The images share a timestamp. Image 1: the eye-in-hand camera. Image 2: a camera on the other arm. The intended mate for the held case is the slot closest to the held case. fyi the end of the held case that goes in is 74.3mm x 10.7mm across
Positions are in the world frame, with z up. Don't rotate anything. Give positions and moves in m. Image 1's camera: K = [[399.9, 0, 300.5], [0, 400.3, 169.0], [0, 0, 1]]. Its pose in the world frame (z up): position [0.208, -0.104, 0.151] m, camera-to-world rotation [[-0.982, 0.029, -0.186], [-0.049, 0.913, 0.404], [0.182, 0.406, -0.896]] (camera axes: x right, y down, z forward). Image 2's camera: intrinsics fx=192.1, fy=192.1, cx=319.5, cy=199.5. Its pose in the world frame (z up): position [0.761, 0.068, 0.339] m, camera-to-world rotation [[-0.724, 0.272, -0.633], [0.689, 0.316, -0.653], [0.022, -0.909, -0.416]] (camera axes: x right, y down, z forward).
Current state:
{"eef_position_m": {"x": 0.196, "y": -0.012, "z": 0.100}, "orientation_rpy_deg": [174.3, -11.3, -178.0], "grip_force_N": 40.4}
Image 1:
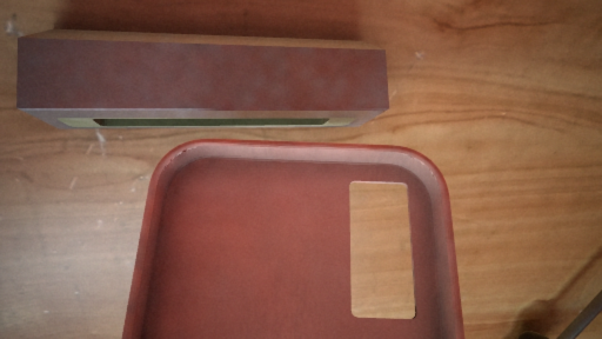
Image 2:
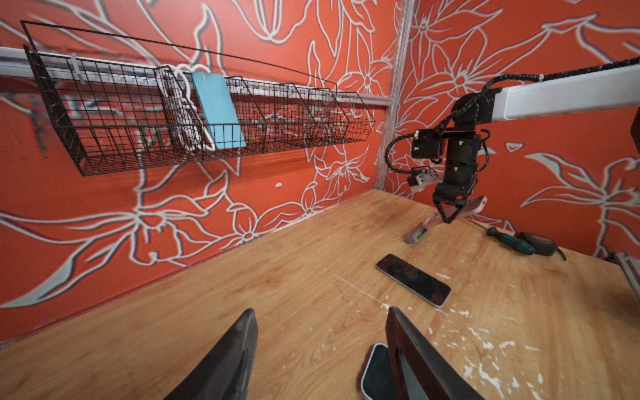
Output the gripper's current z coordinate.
0.100
